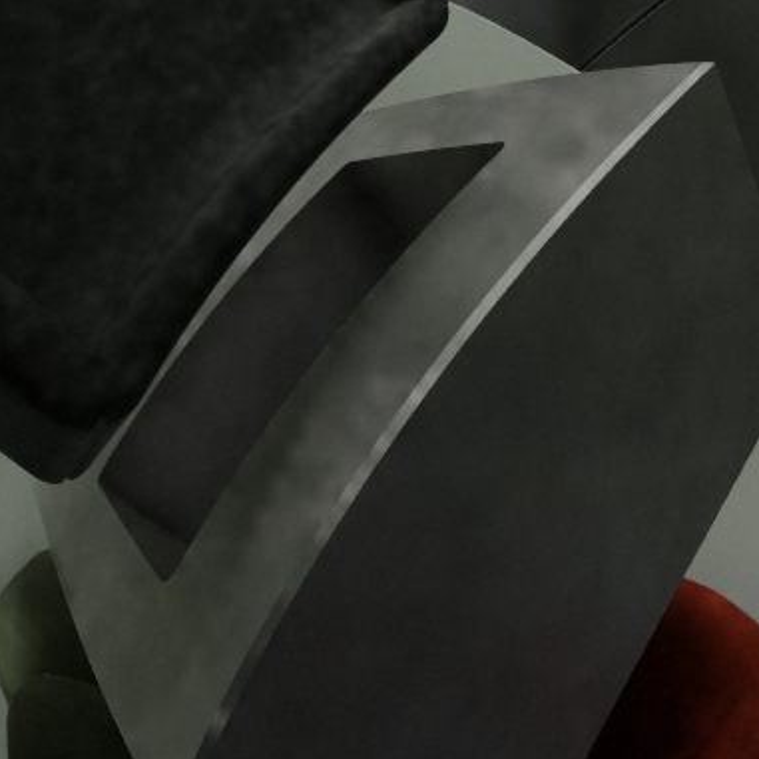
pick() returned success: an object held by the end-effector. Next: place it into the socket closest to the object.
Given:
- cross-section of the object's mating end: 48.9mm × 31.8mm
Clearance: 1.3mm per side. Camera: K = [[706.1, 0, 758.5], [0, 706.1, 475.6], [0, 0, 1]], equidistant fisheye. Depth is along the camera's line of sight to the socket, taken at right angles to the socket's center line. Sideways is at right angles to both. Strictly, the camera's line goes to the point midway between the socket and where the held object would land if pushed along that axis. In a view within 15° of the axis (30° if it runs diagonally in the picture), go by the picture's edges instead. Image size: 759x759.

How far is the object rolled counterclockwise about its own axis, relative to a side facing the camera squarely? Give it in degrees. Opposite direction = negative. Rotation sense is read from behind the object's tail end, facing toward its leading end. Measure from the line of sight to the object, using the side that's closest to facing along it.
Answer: 28

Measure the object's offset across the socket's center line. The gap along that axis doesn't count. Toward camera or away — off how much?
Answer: 9 mm toward the camera.

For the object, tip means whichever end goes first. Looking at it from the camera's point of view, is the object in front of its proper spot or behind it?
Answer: front

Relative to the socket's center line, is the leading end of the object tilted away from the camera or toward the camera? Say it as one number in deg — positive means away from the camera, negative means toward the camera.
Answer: -12

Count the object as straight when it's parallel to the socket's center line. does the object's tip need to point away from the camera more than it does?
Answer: yes

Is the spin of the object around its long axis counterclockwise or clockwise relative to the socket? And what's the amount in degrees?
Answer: counterclockwise, 16°

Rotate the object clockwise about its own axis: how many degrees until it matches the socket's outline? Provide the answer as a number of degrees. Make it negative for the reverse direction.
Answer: 16

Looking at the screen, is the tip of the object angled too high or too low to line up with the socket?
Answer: Too high
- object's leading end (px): [239, 243]
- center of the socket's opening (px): [264, 316]
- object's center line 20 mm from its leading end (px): [88, 98]
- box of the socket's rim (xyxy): [96, 141, 510, 592]
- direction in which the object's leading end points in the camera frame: [0.47, 0.52, 0.72]
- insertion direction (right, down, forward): [0.25, 0.52, 0.82]
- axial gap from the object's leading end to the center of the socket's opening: 10 mm
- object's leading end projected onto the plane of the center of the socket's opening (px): [306, 317]
